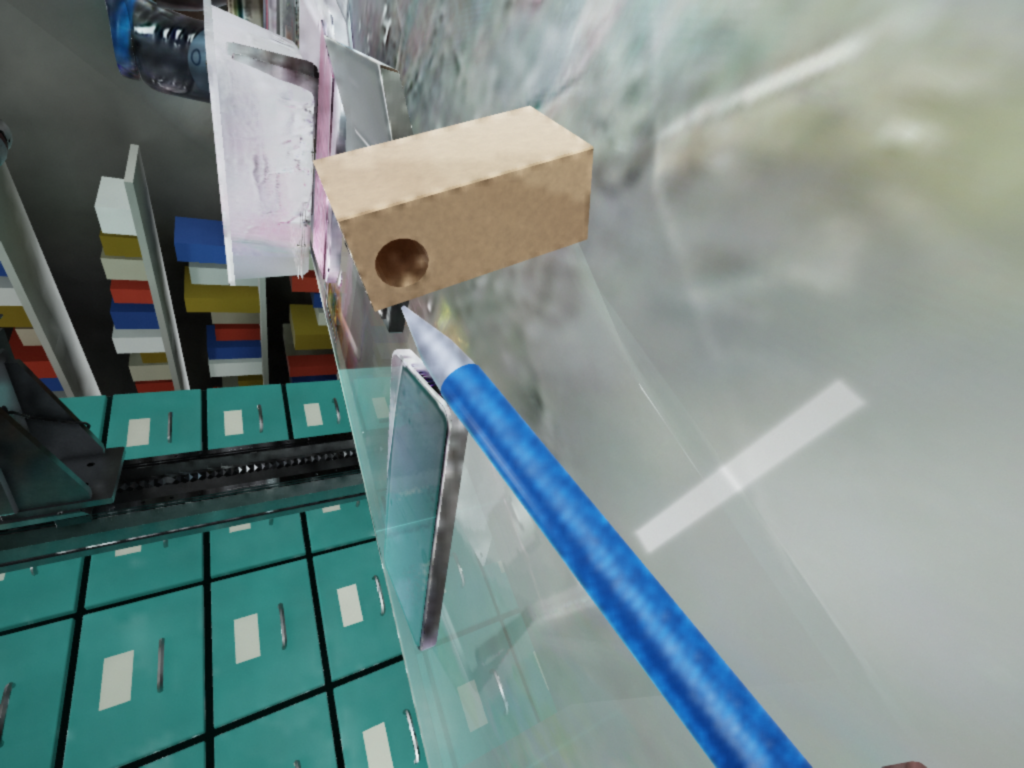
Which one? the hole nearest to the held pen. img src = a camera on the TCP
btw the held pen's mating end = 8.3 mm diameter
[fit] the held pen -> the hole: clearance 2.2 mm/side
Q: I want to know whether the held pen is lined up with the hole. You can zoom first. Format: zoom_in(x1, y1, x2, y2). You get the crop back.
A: zoom_in(260, 80, 550, 370)
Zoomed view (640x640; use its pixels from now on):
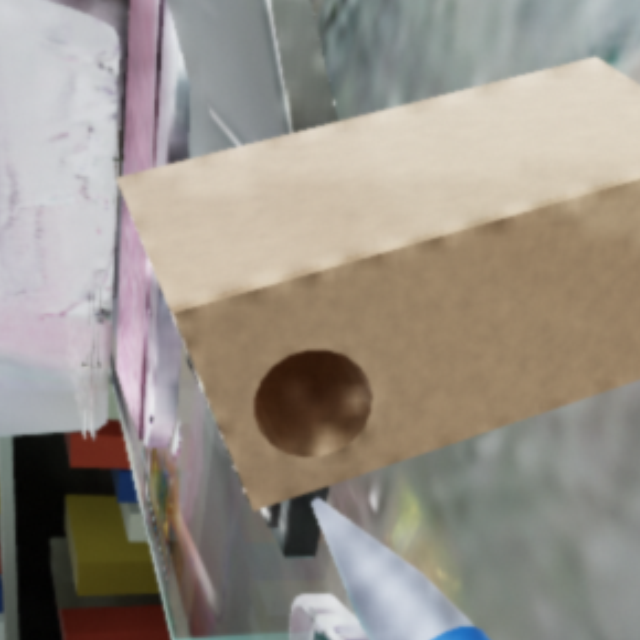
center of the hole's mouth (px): (314, 405)
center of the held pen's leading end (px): (316, 502)
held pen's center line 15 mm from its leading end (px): (400, 609)
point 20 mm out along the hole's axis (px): (372, 511)
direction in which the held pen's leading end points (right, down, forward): [-0.58, -0.67, 0.46]
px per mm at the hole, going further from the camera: 8.2
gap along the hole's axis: 21 mm
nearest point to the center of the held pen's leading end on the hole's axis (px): (376, 520)
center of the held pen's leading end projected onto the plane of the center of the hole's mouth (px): (259, 385)

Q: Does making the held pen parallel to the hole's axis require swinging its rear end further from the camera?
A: no

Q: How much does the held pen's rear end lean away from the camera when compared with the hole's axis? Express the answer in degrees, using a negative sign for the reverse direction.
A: 8.3

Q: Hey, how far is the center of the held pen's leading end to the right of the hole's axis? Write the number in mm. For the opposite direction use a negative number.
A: -4

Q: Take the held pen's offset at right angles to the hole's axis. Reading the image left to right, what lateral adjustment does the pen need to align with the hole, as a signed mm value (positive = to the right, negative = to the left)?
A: +4 mm

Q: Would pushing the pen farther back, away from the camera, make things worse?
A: No

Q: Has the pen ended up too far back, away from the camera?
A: No
